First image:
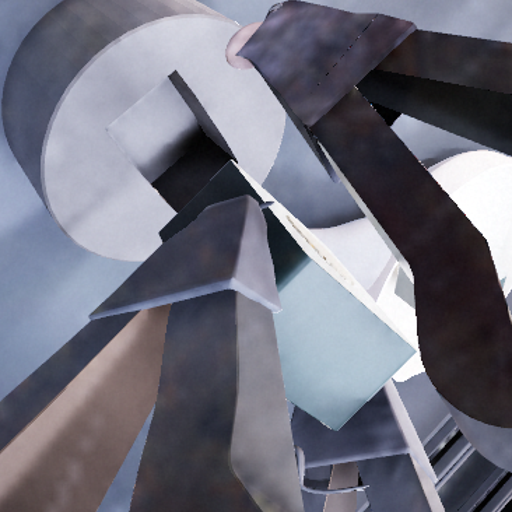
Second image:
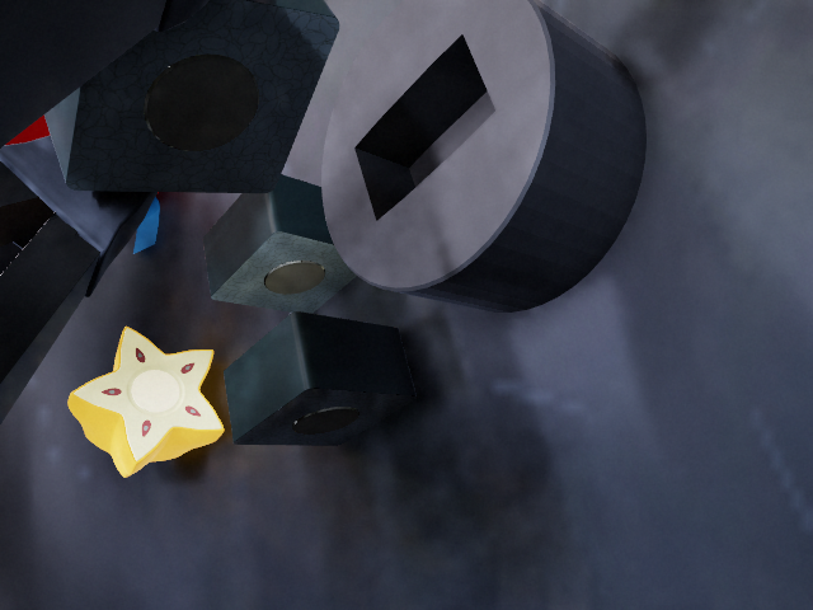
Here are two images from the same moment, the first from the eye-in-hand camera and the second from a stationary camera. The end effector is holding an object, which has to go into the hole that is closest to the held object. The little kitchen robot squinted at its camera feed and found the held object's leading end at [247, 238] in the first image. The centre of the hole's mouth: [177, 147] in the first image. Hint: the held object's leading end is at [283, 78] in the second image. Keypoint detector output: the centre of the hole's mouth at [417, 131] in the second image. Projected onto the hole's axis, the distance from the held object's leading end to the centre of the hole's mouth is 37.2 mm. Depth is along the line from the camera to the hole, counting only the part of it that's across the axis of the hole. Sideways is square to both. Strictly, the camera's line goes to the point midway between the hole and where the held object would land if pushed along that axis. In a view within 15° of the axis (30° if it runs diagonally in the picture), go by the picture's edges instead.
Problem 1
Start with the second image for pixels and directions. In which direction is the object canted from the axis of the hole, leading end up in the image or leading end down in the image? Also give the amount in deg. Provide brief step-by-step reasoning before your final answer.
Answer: Leading end at [283, 78]
20 mm back along its center line: [174, 64]
If it were straight, that would be at [179, 34]
The difference has a component of 30.4 px down in the image
At about 6.3 px/mm, that's 30.4 / 6.3 = 4.8 mm
Its tail end leans asin(4.8 / 20) = 14° that way, so its leading end points up in the image
Answer: up, 14°
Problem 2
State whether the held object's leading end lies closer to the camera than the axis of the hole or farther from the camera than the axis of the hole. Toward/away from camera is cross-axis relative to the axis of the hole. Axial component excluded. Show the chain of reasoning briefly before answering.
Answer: The second image: leading end at [283, 78], hole at [417, 131]
The first image: leading end at [247, 238], hole at [177, 147]
Let g be the gap along the axis, d the offset away from the second image's camera, and s the offset downward in the second image
s ≈ 0.8 mm
In the second image it looks 26.0 mm out along the axis: 0.77 g + 0.64 d = 26.0
In the first image it looks 4.2 mm across the axis (down is positive): -0.89 d + 0.45 s = 4.2
Solving: g = 37.4 mm, d = -4.3 mm
Answer: closer
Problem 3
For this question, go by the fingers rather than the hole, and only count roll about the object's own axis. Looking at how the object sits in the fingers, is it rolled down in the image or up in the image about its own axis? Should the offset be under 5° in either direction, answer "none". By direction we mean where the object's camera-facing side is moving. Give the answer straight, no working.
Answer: up
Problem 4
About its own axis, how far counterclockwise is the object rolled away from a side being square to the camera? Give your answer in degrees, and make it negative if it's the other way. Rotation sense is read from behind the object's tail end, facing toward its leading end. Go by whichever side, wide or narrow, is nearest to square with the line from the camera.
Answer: -32
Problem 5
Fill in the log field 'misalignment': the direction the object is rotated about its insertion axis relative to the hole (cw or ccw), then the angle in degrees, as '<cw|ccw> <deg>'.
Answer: ccw 10
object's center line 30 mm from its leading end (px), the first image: [307, 326]
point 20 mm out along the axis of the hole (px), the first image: [217, 184]
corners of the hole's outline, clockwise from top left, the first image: [103, 130], [177, 68], [240, 161], [178, 217]
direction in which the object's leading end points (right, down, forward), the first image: [-0.35, -0.36, 0.86]
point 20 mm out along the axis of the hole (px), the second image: [347, 100]
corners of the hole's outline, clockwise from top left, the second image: [461, 32], [496, 112], [377, 223], [353, 146]
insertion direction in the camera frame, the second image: [0.72, 0.14, 0.68]
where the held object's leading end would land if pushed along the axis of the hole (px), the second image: [428, 139]
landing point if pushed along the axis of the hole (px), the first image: [169, 161]
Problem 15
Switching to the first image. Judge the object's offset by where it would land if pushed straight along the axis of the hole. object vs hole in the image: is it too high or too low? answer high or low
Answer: low
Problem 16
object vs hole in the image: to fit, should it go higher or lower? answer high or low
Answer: high
